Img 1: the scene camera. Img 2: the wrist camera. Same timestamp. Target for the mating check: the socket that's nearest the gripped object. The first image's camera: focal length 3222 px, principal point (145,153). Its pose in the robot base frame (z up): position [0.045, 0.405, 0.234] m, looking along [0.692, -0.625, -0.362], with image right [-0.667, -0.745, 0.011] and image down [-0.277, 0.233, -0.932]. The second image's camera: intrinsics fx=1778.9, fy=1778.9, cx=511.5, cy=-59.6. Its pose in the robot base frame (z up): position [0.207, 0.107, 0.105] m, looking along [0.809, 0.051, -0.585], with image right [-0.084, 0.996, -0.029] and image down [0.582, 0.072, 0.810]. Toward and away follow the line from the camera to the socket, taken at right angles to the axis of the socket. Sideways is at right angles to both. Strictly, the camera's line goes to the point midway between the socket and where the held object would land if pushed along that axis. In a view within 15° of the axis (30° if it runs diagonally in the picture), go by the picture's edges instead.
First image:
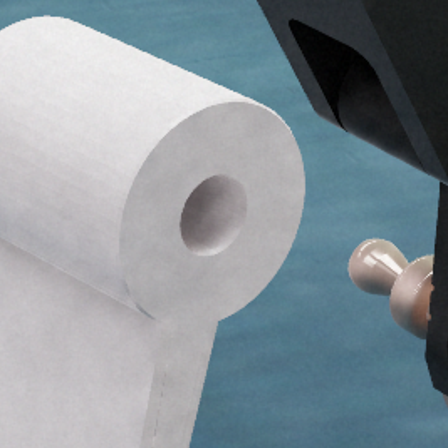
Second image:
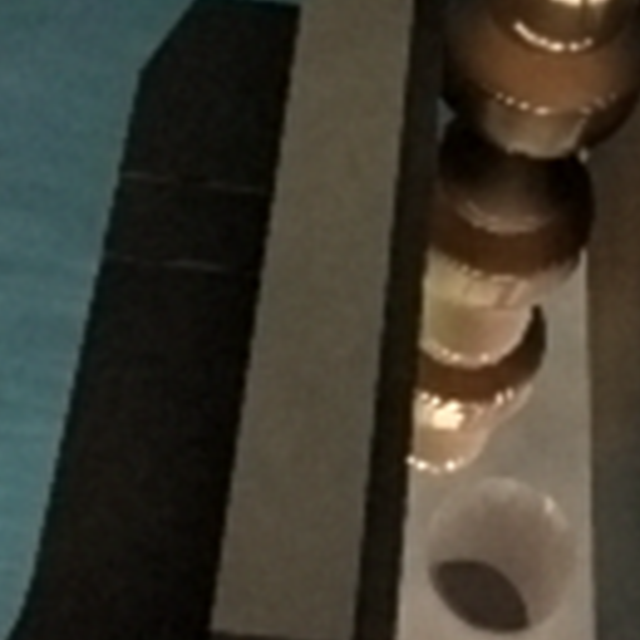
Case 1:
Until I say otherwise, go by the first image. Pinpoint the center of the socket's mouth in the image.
(214,215)
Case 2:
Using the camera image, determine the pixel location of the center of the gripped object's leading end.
(362,258)
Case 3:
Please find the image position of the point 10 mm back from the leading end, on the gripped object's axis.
(411,287)
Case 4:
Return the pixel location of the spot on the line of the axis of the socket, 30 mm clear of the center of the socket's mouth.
(354,283)
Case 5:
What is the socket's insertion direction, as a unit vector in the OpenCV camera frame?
[-0.61, -0.29, 0.74]
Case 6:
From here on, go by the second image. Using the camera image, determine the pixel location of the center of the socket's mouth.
(501,554)
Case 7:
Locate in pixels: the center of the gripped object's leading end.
(430,432)
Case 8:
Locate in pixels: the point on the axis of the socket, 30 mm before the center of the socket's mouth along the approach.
(571,418)
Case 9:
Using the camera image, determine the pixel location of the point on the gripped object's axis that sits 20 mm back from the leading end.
(471,292)
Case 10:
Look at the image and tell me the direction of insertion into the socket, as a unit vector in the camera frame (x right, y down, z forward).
[-0.16, 0.57, 0.80]
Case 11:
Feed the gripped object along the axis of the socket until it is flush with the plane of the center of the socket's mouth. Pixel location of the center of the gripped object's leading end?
(396,531)
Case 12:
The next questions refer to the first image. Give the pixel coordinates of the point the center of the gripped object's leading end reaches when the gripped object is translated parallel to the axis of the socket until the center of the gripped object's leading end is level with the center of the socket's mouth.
(259,209)
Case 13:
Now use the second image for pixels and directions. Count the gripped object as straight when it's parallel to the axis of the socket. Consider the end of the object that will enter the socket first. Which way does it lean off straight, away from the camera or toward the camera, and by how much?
Toward the camera, 3.9°
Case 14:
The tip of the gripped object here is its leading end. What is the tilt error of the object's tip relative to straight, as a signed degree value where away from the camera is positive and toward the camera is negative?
-3.9°
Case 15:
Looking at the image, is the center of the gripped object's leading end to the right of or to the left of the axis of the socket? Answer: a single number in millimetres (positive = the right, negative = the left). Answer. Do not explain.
-8.3
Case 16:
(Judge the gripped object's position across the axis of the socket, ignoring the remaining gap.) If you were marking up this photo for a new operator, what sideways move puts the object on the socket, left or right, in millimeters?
Right, 8.3 mm
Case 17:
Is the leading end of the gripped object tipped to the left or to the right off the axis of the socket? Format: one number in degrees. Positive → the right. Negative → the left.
1.7
